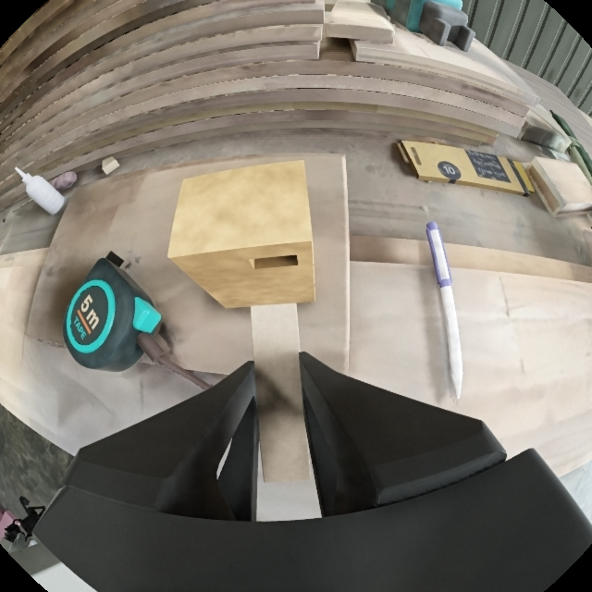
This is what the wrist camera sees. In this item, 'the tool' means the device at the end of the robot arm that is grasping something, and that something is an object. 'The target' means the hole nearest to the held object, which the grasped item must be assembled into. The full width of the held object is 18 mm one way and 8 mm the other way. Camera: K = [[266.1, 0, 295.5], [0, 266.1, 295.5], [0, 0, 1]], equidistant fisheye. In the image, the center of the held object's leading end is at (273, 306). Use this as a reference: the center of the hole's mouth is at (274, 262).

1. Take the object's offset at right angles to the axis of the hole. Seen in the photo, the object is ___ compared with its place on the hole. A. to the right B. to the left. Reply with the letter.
B

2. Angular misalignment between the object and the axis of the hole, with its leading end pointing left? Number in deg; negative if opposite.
1

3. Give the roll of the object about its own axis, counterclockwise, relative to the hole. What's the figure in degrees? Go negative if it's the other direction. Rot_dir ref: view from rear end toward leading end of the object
-7

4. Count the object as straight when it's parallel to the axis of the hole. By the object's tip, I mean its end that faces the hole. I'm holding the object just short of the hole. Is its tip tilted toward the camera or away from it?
Toward the camera.

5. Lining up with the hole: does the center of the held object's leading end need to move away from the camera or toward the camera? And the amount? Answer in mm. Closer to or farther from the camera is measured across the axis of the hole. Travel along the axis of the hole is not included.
0 mm
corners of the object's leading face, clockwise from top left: (250, 305), (296, 302), (295, 307), (252, 310)
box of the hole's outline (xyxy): [248, 254, 298, 269]
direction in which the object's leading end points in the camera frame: [-0.08, -0.96, 0.28]
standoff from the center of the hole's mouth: 20 mm
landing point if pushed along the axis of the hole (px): (272, 262)
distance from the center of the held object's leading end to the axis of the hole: 1 mm
